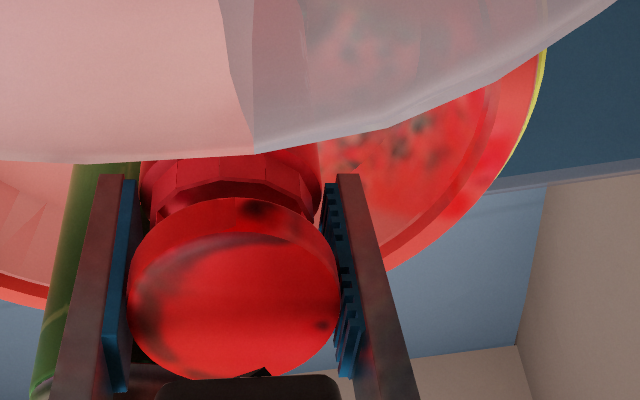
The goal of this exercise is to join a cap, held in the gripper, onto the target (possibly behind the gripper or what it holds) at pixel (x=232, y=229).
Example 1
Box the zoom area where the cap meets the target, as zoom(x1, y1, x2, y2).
zoom(100, 70, 430, 400)
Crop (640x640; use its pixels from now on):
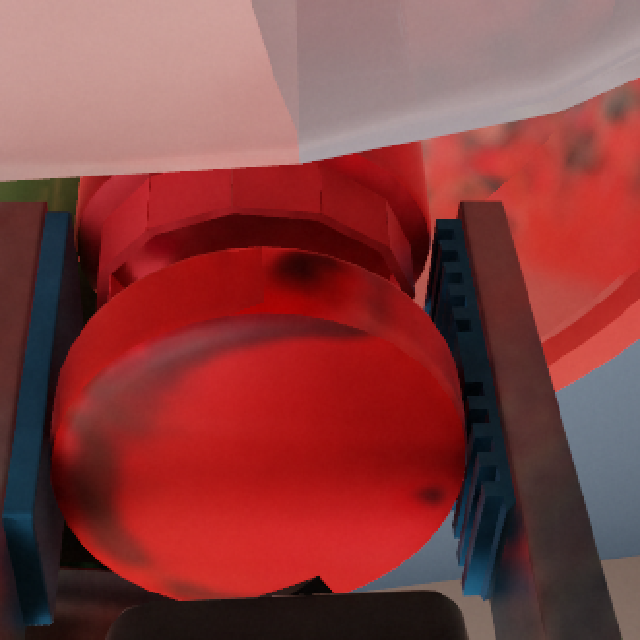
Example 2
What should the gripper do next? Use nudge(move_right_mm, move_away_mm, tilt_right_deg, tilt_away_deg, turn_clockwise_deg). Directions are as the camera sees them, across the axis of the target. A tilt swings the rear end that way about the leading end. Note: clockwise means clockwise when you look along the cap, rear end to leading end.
nudge(-0.6, 3.7, -1, 16, 0)
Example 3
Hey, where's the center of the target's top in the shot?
(256, 309)
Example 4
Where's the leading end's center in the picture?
(261, 405)
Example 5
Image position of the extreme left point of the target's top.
(94, 310)
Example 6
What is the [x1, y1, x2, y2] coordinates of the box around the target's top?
[96, 207, 412, 393]
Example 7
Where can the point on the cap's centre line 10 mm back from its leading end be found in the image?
(262, 464)
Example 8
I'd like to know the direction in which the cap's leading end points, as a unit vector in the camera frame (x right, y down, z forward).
[-0.12, -0.58, 0.81]
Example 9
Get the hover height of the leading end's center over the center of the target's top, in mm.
17
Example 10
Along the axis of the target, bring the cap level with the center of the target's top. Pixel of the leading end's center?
(261, 292)
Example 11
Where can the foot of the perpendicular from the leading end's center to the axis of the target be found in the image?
(256, 421)
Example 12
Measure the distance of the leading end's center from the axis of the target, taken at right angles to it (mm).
4
